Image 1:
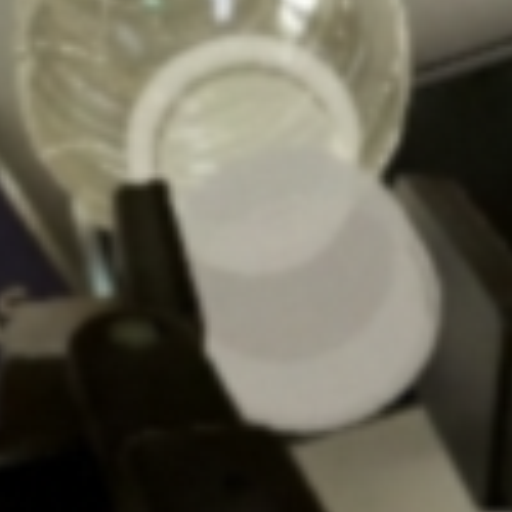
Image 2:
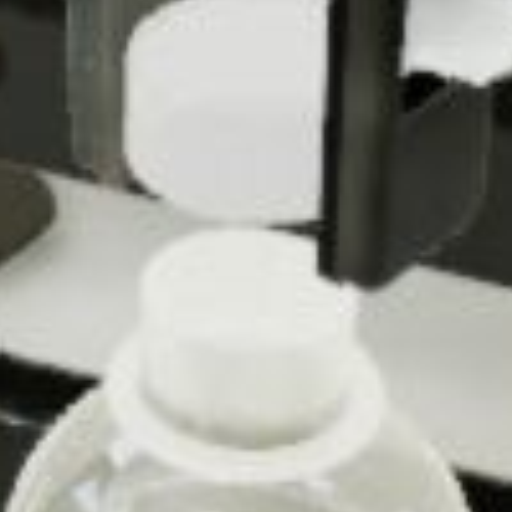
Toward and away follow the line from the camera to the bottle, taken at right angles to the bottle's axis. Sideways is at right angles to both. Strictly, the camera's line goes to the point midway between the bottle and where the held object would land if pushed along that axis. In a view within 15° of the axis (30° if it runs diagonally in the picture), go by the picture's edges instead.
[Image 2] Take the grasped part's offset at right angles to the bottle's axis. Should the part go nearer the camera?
Yes

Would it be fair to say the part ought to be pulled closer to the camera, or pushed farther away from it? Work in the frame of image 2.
pulled

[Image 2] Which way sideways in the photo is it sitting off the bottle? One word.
right

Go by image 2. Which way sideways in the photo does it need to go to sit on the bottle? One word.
left
